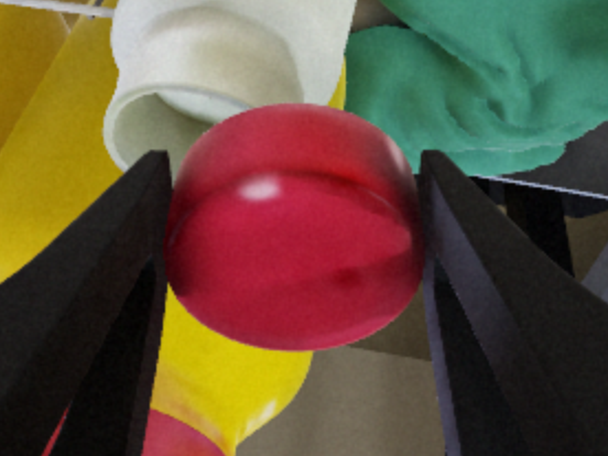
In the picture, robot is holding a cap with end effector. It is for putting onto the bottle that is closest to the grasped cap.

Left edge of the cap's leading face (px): (175, 179)
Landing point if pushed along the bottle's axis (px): (301, 162)
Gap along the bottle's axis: 7.0 mm
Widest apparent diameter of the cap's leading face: 241 px
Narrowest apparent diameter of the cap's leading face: 180 px
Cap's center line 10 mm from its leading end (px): (294, 249)
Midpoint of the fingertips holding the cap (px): (295, 181)
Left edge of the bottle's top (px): (99, 128)

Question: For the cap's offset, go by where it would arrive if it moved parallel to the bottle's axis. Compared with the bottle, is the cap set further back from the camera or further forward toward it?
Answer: Further forward

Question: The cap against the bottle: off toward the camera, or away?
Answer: toward the camera

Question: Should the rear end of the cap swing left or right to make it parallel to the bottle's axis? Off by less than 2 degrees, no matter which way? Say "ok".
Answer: Left

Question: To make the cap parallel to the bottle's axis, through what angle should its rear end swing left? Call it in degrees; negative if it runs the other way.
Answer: 5
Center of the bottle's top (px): (195, 151)

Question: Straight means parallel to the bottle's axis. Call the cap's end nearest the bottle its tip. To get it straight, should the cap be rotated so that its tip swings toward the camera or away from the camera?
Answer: Toward the camera

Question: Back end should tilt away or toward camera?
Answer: away
